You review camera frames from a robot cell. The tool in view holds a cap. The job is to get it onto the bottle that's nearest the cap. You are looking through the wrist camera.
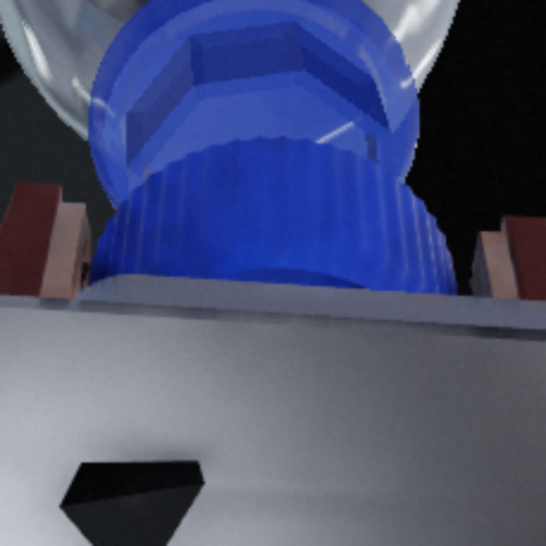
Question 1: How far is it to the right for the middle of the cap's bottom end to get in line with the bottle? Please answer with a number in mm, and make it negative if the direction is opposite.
0.6
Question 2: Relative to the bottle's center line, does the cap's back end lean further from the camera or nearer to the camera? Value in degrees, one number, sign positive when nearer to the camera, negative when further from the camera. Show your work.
If it were straight, the cap would be seen about 29° from end-on
It's seen about 35° from end-on
Its back end leans 35 - 29 = 6° further from the camera, so its leading end points nearer to the camera
Answer: -6
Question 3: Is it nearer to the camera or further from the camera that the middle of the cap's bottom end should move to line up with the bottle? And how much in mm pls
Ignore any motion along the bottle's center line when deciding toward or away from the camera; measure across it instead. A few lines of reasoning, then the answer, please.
Leading end at [272, 294], bottle at [265, 198]
Gap along the axis ≈ 12.0 mm
Pushed straight on, it lands at [263, 229]
Its miss has a component of 30.0 px further from the camera
Scale that way ≈ 10.1 px/mm
Offset = 30.0 / 10.1 = 3.0 mm
Answer: nearer, 3.0 mm
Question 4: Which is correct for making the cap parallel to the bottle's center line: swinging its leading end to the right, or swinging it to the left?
left
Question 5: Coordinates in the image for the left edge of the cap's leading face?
[91, 312]
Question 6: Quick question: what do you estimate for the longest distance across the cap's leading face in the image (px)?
365 px
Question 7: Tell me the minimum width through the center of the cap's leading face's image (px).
298 px
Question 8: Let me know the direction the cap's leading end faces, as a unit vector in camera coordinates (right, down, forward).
[-0.03, -0.52, 0.85]
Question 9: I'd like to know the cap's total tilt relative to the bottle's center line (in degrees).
7°
